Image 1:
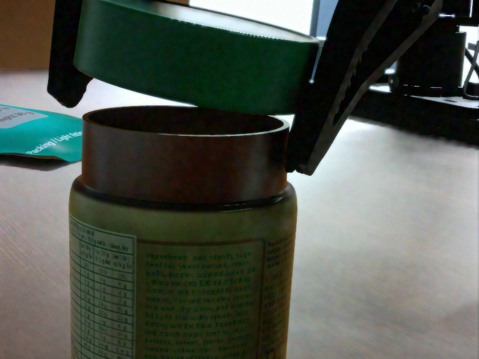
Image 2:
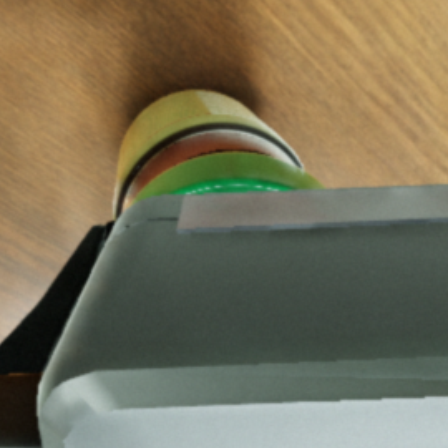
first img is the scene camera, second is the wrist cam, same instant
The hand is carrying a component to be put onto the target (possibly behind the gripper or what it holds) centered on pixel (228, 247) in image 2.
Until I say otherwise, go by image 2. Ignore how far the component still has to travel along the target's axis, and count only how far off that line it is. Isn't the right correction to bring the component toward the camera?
Yes

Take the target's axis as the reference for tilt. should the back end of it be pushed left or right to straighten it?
right

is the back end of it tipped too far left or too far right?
left

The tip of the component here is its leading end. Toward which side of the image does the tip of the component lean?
Right
